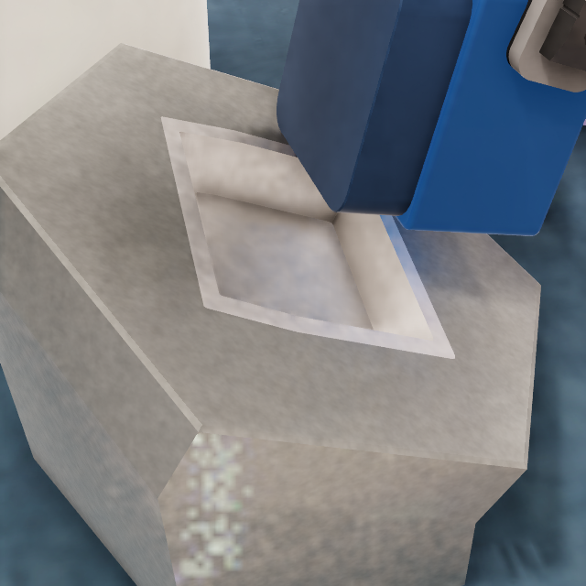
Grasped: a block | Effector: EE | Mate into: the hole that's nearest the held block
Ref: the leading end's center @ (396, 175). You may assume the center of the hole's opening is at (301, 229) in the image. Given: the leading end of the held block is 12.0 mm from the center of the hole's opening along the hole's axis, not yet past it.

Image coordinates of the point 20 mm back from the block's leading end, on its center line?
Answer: (416, 108)
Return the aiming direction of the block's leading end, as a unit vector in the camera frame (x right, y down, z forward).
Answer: [-0.22, 0.83, 0.52]
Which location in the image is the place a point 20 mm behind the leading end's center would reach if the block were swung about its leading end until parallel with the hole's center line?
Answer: (433, 117)
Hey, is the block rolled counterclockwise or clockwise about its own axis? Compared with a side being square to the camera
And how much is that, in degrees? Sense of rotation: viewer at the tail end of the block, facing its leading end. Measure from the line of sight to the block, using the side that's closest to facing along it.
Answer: Counterclockwise, 29.1 degrees
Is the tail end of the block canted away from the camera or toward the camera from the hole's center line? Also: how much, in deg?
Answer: Away, 2.5 degrees
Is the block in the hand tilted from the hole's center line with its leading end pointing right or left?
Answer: Right
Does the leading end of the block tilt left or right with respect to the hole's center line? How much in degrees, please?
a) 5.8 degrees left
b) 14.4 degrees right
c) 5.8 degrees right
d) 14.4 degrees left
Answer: b
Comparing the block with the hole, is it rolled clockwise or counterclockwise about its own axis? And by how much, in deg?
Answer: Counterclockwise, 0.3 degrees
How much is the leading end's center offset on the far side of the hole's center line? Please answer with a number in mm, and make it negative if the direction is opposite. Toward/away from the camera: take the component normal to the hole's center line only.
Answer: 31.1
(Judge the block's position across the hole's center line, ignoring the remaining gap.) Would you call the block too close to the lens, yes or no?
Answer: No
